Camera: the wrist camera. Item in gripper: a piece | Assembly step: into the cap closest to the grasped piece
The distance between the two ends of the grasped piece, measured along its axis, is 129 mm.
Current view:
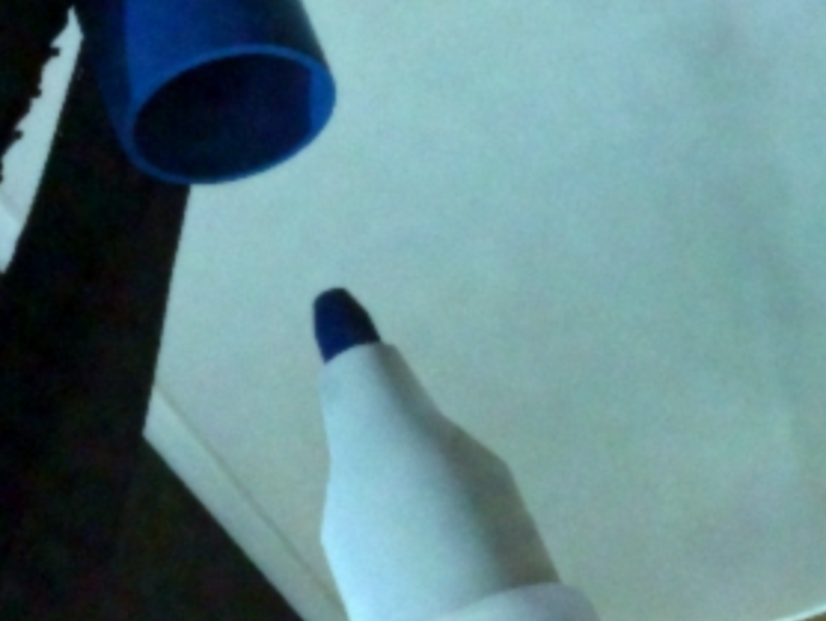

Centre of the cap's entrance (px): [231, 118]
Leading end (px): [328, 291]
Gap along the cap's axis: 14.3 mm
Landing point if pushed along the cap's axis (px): [262, 123]
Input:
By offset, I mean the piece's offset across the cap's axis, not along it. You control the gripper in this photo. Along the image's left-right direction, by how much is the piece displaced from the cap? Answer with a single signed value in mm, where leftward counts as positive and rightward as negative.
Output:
-1.9 mm
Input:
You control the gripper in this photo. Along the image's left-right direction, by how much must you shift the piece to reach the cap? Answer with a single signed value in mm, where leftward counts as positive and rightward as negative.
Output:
+1.9 mm
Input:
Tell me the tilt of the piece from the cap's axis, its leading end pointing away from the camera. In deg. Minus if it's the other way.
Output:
4
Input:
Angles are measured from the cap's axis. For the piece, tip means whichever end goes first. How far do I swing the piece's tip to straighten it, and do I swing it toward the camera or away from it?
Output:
4°, toward the camera
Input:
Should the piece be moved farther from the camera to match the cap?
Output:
No
